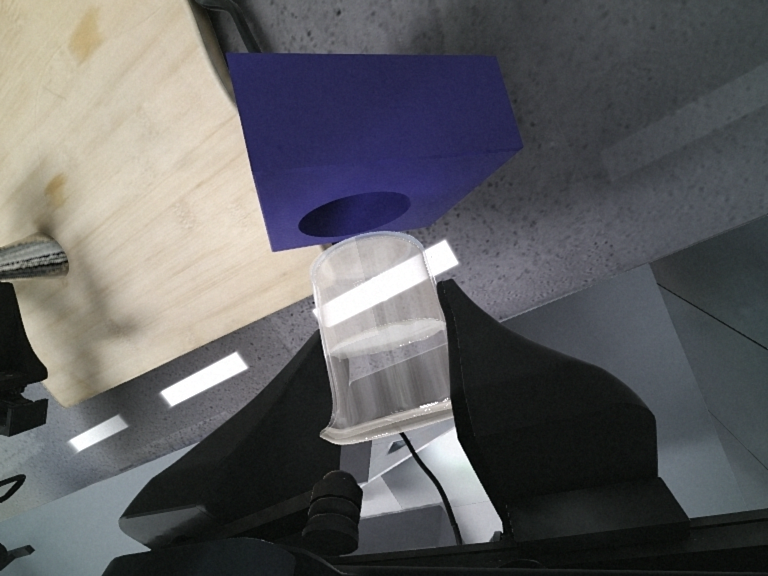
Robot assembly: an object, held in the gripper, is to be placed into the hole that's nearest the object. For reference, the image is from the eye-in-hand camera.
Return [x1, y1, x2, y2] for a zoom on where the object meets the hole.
[180, 90, 550, 460]
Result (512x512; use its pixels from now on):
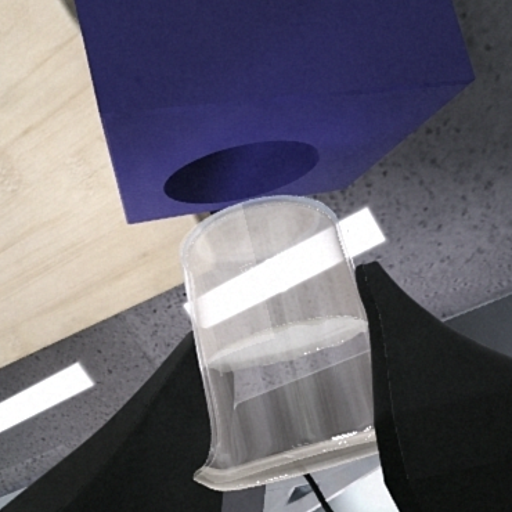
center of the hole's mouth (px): (243, 176)
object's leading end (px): (257, 230)
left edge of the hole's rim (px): (166, 195)
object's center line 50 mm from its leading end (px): (305, 414)
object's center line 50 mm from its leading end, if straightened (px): (302, 410)
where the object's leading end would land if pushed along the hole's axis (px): (243, 172)
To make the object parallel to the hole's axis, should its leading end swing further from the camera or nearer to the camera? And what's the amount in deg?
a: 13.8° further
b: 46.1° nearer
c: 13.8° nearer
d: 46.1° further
c
